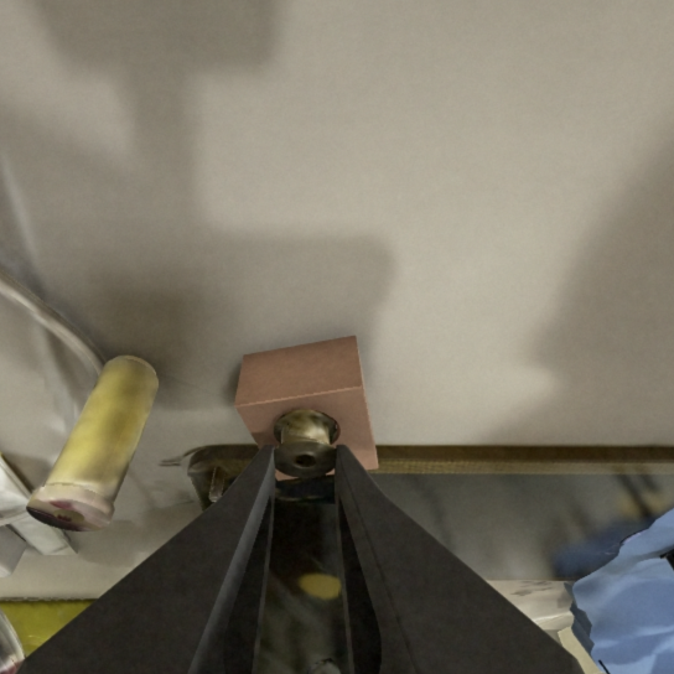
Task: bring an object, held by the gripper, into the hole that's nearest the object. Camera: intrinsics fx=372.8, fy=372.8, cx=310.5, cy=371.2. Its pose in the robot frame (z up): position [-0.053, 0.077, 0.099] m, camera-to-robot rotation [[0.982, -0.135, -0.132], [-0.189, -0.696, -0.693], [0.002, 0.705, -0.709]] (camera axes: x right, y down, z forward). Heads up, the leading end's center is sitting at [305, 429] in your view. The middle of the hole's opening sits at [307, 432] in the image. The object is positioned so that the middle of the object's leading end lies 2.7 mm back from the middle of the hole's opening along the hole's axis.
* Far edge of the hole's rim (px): [306, 450]
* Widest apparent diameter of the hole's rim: 67 px
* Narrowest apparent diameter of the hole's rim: 40 px
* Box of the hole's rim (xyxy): [273, 410, 340, 450]
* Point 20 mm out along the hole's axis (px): [306, 486]
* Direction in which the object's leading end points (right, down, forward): [-0.01, -0.69, 0.72]
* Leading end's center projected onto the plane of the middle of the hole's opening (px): [305, 423]
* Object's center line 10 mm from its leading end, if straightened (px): [304, 456]
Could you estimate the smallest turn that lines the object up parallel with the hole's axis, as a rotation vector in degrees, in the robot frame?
[1, -1, 0]
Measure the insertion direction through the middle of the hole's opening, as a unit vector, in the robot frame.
[0.00, 0.00, -1.00]
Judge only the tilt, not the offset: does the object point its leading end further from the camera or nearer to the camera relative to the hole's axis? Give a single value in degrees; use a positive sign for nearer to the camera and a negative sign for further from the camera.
-1
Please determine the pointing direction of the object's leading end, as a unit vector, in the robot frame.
[-0.01, -0.02, -1.00]
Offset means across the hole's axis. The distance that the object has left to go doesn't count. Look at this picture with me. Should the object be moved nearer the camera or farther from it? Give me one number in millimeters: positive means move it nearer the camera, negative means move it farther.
-5.0 mm
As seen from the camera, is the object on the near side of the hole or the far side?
near
